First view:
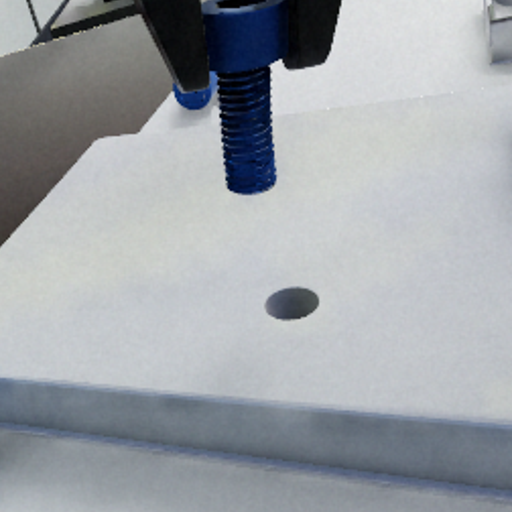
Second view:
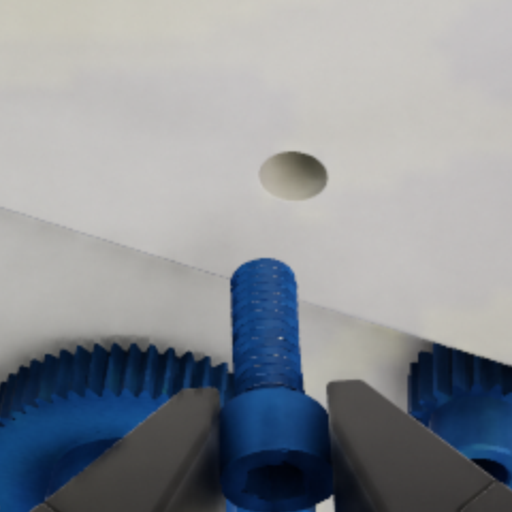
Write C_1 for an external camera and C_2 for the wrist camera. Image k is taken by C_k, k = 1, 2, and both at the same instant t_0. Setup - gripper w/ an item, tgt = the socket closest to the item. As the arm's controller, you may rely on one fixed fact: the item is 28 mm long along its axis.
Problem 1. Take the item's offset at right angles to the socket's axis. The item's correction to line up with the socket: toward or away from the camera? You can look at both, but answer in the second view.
Away
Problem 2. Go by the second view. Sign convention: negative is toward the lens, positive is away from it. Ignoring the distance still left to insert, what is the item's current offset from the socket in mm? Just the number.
-3.7
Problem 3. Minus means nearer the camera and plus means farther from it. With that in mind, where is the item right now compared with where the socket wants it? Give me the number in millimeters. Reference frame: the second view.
-3.7 mm
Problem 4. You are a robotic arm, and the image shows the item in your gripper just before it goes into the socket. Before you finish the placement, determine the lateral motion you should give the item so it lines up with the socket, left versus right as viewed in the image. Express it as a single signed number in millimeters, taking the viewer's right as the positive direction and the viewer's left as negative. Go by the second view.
+2.5 mm
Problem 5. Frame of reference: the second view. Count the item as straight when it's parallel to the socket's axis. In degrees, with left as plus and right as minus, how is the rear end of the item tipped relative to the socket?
-7°
